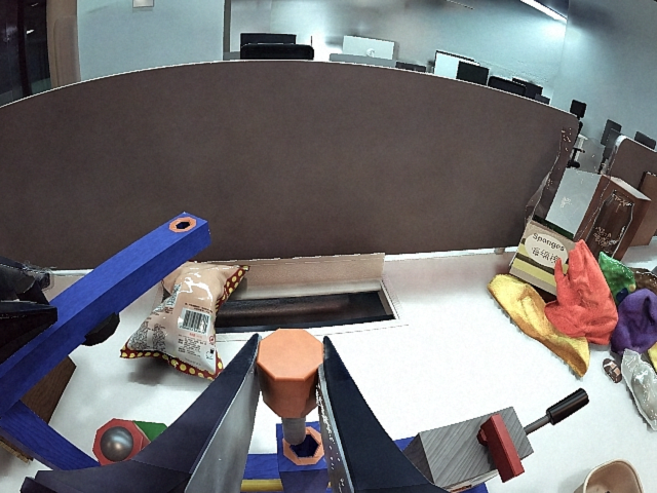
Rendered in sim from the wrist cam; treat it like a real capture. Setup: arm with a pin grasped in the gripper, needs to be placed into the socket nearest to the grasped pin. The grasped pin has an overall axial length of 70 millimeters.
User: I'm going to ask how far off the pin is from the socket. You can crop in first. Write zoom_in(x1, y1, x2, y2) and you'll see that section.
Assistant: zoom_in(230, 383, 340, 493)
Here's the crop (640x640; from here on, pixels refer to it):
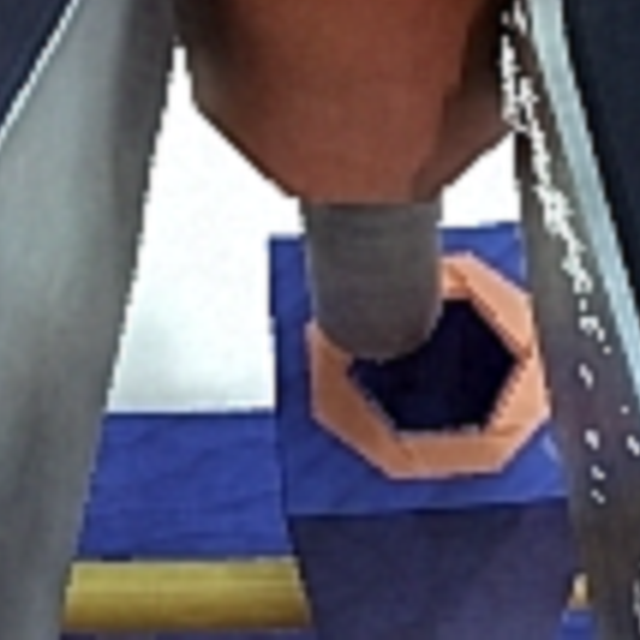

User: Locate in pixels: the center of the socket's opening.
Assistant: (433, 364)

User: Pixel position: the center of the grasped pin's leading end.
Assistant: (377, 326)

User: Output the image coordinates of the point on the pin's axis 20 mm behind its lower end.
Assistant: (371, 226)

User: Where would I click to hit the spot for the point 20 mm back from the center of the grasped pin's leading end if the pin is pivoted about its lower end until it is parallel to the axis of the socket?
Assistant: (374, 235)

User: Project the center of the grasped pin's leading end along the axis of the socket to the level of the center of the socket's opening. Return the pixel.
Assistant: (378, 341)

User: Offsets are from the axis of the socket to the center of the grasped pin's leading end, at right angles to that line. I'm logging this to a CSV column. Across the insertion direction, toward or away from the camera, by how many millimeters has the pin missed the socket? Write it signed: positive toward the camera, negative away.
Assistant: -2.0

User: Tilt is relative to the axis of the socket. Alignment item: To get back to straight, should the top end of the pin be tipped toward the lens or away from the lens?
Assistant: The top end should be tipped 2° toward the lens.

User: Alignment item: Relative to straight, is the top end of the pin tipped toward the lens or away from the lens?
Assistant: The top end is tipped 2° away from the lens.
